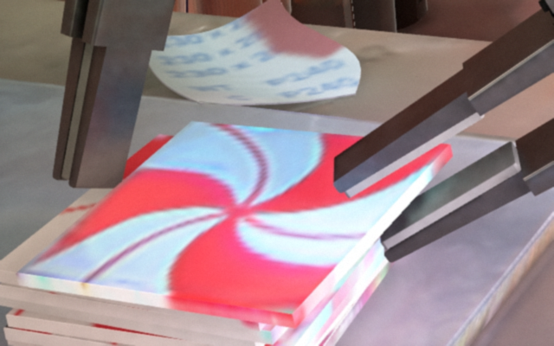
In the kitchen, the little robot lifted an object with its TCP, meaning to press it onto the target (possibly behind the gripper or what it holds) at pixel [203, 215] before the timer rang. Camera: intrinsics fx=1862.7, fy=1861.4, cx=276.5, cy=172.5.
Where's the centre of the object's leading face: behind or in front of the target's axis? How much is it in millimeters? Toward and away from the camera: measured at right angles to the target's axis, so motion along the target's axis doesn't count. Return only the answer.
In front, 26 mm
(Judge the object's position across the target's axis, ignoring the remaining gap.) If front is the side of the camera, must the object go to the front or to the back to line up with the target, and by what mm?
To the back, 26 mm.
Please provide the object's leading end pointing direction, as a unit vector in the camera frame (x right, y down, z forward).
[0.20, 0.87, 0.45]
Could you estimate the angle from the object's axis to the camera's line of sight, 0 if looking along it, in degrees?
62°
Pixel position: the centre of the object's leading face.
(239, 219)
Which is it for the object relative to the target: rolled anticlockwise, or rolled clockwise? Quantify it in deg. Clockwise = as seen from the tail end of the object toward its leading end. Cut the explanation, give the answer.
Clockwise, 1°
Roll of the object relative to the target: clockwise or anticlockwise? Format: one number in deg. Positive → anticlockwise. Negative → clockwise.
-1
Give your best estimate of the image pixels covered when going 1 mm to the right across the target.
3.1
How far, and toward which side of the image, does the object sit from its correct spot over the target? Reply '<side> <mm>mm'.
right 11mm
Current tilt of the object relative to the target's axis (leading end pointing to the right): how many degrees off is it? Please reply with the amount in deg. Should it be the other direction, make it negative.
+4
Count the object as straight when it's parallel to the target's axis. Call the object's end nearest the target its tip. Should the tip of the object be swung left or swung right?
It should be swung left.
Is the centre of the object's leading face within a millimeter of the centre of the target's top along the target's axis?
No
